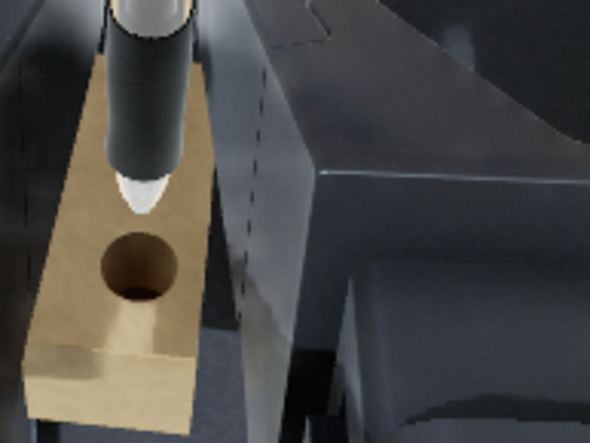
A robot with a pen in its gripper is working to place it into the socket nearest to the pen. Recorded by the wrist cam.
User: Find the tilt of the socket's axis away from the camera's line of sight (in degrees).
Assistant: 27.0
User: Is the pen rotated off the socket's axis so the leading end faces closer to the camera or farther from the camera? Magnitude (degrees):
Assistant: 2.8 degrees farther
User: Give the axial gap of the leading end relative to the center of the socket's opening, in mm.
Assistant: 21.2
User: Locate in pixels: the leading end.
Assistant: (141, 203)
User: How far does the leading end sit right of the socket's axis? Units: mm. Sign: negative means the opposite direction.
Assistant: 0.0
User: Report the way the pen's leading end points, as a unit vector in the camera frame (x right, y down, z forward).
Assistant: [-0.02, 0.55, 0.84]
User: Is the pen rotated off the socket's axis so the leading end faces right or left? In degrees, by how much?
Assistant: 0.5 degrees left
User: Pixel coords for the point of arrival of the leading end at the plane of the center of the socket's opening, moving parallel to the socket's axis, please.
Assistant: (139, 266)
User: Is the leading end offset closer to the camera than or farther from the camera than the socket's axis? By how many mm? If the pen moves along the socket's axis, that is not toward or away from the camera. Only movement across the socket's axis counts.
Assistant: 0.1 mm farther
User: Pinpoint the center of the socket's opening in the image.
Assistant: (139, 266)
